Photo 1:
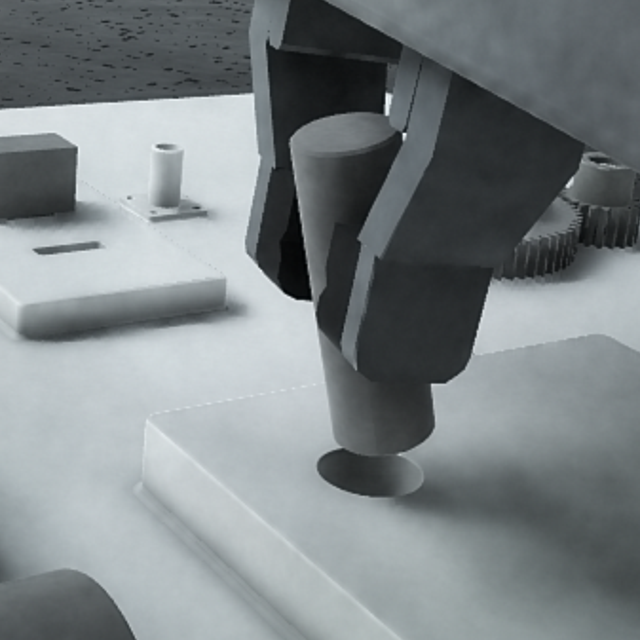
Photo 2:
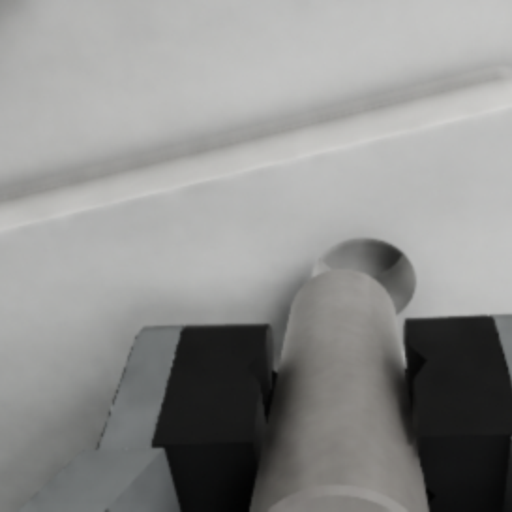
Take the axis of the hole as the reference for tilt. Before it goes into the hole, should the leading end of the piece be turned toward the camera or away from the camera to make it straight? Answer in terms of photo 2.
toward

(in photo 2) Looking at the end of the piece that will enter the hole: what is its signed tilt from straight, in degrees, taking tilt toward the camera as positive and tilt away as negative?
-15°

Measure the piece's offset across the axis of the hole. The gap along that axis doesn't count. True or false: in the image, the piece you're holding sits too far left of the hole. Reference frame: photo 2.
True
